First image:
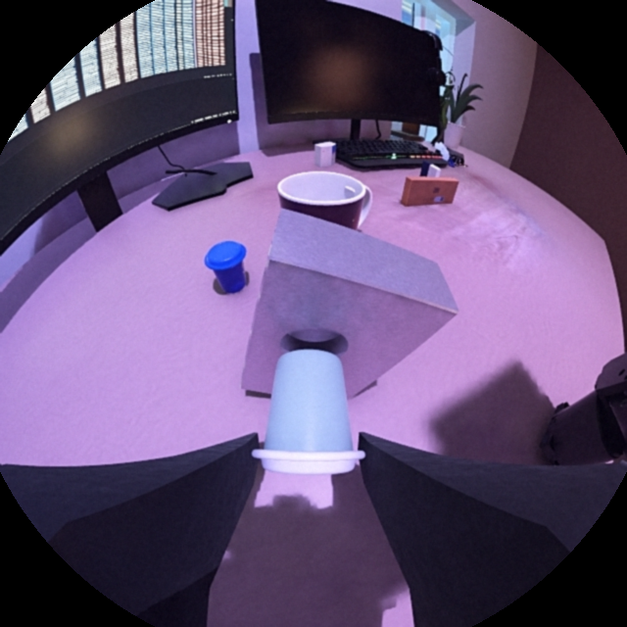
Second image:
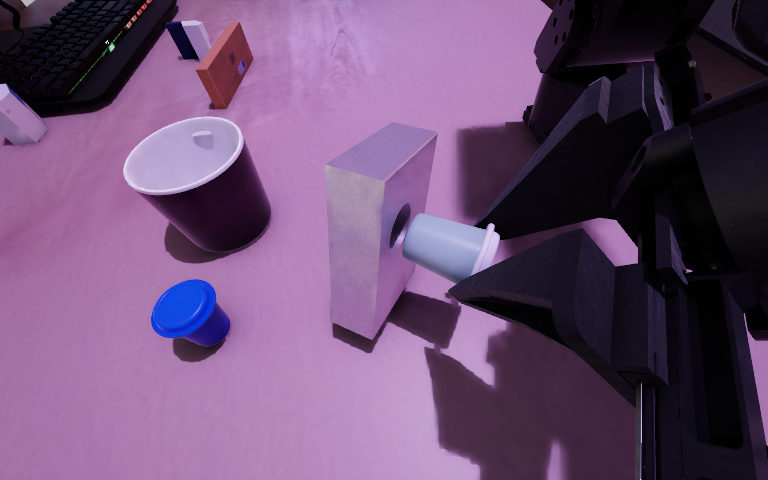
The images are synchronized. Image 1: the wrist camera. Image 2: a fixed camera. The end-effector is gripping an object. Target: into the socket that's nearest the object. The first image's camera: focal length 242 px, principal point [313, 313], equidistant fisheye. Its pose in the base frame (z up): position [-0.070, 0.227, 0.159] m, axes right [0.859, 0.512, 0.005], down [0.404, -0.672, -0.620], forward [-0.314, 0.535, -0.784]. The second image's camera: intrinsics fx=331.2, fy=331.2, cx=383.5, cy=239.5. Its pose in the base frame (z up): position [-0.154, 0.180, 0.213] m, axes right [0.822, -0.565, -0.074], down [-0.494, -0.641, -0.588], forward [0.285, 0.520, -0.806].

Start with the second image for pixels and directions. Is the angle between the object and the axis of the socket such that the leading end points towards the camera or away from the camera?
Towards
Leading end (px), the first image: [309, 361]
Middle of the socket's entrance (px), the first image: [314, 346]
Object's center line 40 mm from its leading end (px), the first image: [308, 466]
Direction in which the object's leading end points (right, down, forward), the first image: [0.00, -0.84, 0.55]
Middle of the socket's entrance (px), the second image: [400, 228]
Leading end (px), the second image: [410, 234]
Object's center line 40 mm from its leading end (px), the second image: [485, 262]
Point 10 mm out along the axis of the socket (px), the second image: [418, 234]
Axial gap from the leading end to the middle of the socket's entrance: 6.3 mm
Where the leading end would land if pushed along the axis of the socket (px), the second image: [399, 231]
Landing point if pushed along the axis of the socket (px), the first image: [309, 347]
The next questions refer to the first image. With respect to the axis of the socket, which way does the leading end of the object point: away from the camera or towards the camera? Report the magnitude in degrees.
Towards, 5.1°
